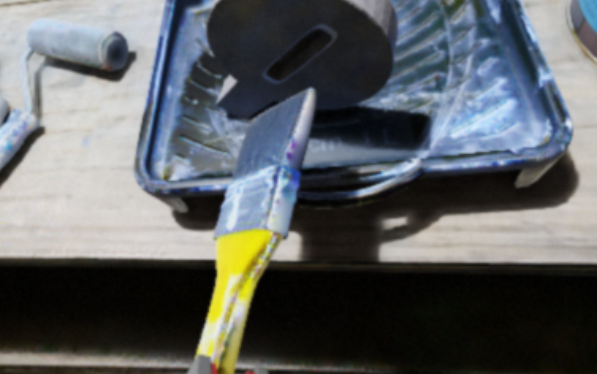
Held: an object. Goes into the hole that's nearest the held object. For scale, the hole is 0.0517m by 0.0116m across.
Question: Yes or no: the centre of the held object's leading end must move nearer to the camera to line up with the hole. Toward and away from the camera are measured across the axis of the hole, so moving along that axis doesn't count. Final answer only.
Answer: yes
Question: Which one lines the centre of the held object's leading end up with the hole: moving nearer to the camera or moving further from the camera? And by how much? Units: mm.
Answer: nearer, 8.6 mm
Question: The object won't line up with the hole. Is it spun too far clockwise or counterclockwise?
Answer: It's spun 7° too far clockwise.
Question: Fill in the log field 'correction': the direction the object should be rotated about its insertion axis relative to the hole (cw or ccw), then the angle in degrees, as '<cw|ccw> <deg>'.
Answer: ccw 7
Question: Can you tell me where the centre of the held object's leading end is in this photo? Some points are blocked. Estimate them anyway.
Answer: (282, 105)
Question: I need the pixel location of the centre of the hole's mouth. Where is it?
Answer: (296, 57)
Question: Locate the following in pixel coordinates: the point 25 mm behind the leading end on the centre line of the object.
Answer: (270, 149)
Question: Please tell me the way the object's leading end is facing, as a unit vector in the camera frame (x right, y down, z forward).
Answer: [0.21, -0.85, 0.49]
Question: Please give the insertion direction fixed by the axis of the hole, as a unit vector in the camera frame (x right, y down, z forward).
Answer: [0.24, -0.85, 0.47]
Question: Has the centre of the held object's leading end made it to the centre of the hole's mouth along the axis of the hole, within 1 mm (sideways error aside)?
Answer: no
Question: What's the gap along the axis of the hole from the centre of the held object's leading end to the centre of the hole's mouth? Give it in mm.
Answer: 24.1 mm
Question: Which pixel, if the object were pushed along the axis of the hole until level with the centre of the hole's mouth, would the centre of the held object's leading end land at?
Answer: (293, 67)
